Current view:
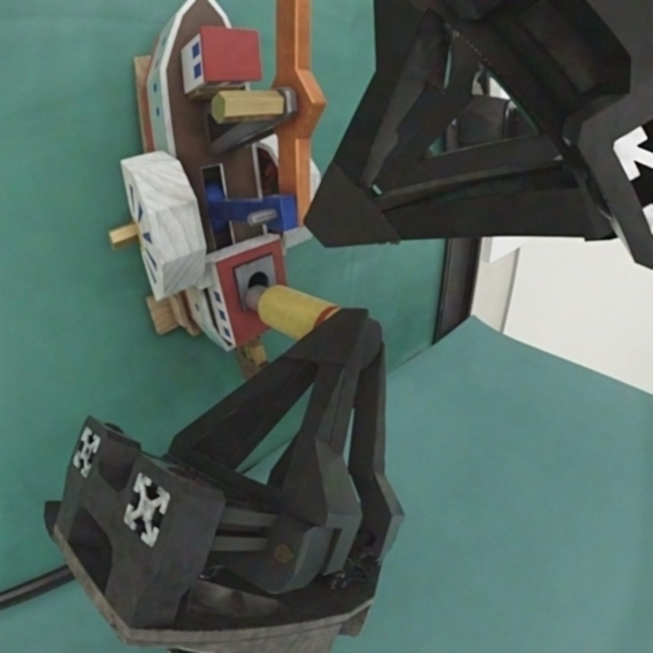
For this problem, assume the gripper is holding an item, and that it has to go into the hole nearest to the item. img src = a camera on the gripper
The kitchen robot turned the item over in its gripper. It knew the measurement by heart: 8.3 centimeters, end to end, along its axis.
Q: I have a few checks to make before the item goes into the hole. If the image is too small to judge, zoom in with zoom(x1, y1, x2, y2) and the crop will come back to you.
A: zoom(220, 250, 320, 350)
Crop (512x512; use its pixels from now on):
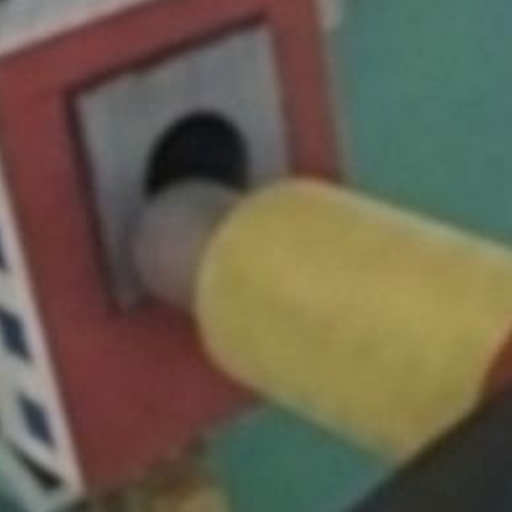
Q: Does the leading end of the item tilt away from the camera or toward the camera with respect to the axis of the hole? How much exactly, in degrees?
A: away, 1°
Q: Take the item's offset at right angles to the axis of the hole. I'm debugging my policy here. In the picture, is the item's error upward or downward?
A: Downward
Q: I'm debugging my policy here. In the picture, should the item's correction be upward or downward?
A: Upward
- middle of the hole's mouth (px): (197, 173)
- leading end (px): (175, 235)
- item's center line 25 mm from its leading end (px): (307, 293)
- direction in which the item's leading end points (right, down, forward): [-0.70, -0.30, 0.65]
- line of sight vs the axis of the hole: 37°
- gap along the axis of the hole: 1 mm
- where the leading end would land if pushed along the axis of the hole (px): (171, 233)
